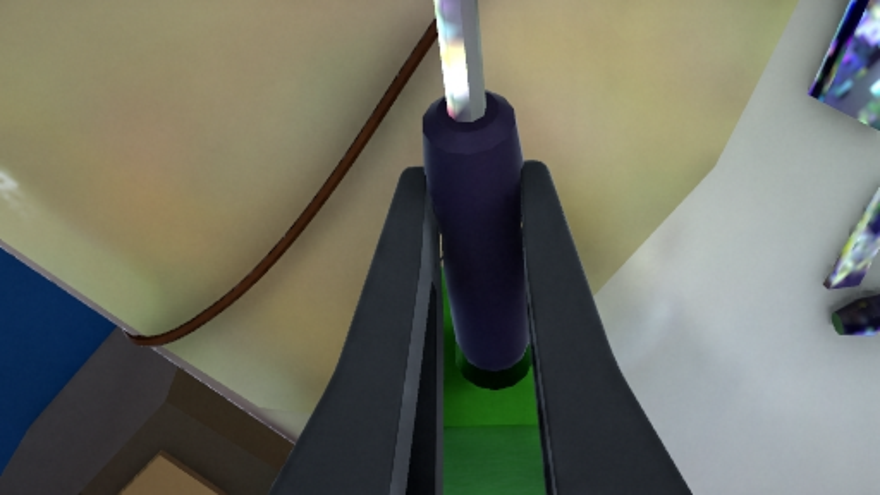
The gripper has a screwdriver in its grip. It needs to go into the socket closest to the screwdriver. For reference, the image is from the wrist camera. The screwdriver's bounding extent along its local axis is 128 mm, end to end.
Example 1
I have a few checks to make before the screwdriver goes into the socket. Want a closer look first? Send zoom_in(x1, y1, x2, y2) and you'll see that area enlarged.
zoom_in(300, 140, 620, 460)
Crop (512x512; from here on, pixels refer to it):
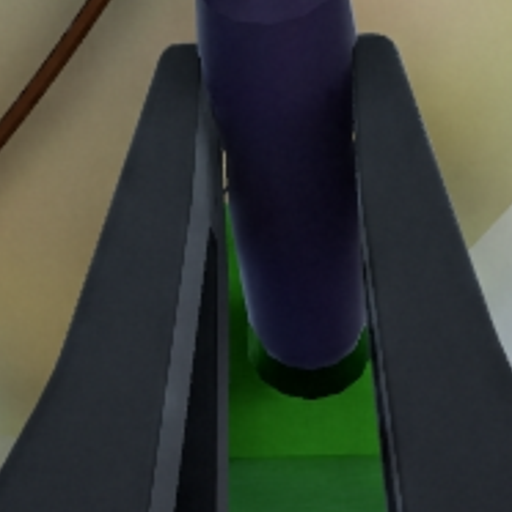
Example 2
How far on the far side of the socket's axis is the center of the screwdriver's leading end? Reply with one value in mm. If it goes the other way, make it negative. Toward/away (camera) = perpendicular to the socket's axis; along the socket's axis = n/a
-0.2
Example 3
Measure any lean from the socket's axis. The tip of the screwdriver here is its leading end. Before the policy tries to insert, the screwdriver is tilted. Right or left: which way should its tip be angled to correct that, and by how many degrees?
Left, 5 degrees
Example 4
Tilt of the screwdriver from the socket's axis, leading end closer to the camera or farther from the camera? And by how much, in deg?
4° closer
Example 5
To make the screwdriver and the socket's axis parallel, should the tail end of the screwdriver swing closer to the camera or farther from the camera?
Closer
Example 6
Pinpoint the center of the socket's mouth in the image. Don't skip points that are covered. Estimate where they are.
(308, 340)
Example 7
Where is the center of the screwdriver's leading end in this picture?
(310, 329)
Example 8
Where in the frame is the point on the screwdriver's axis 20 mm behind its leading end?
(298, 221)
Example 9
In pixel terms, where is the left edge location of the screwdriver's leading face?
(256, 327)
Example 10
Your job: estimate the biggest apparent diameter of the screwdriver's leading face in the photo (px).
106
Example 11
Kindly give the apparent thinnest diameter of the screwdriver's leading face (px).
90
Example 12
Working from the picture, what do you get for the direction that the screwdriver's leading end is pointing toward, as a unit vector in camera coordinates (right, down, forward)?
[0.11, 0.63, 0.77]
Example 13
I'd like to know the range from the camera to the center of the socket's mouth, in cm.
14.7 cm
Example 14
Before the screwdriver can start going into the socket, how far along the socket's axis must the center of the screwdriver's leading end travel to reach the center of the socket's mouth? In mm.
3.2 mm
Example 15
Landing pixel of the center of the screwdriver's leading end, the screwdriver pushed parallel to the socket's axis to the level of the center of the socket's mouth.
(309, 342)
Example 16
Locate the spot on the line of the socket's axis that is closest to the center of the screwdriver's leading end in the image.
(309, 327)
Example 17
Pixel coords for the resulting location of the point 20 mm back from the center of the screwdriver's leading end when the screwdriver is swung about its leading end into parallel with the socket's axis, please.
(316, 234)
